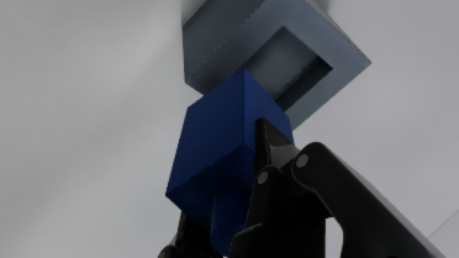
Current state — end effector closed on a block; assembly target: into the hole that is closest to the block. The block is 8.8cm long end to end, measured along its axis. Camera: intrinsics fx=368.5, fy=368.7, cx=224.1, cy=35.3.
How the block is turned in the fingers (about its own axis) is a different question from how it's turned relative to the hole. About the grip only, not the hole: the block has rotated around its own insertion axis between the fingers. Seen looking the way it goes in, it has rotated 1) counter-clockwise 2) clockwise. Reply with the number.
2

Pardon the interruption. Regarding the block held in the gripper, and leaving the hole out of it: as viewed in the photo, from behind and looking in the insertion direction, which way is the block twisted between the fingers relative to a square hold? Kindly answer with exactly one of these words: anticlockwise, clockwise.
clockwise

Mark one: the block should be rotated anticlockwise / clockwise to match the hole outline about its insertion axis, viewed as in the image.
anticlockwise

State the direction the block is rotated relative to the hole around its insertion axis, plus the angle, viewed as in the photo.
clockwise, 8°

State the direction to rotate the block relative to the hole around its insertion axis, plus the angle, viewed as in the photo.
counterclockwise, 8°

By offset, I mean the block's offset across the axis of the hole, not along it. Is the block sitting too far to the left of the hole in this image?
Yes

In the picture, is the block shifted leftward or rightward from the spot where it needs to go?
It's shifted leftward.

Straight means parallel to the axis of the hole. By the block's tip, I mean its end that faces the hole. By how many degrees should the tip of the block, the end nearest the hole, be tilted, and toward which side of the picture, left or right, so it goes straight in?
7° to the left

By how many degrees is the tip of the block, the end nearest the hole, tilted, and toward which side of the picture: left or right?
7° to the right

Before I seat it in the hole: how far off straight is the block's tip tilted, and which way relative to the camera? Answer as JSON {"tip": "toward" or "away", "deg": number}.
{"tip": "away", "deg": 9}
